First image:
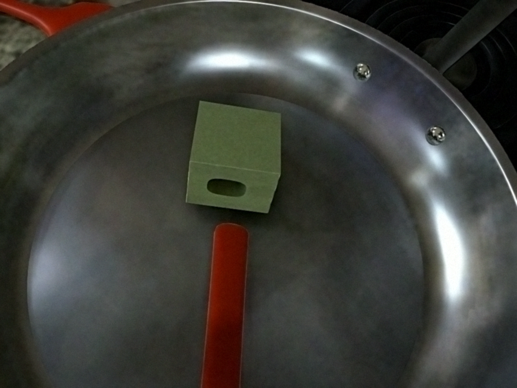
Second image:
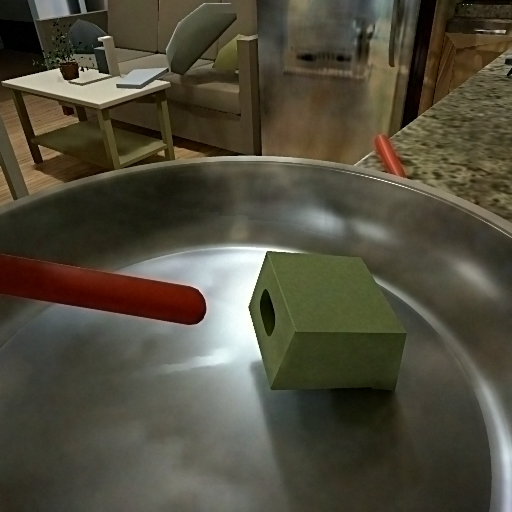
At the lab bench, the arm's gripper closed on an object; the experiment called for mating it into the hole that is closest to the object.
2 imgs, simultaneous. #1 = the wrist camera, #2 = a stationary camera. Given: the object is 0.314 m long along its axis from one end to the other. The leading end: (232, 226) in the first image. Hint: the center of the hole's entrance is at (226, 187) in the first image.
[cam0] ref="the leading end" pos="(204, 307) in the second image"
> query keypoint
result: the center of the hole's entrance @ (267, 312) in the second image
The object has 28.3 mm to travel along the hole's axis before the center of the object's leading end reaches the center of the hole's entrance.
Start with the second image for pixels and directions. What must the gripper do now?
Swing the object's rear end 7° down in the image and 7° away from the camera, pivoting on its leading end. Shift the object 7 mm away from the camera. Then slide it straight in.
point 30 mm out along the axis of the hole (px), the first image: (222, 234)
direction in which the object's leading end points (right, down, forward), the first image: [0.01, -0.66, 0.76]
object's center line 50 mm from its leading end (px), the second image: (66, 284)
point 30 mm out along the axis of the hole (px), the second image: (196, 310)
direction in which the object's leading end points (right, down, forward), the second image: [0.89, 0.20, 0.40]
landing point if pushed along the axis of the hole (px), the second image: (273, 309)
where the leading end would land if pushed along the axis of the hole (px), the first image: (235, 182)

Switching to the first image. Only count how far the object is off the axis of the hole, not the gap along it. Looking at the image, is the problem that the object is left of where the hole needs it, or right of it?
It's right of it.
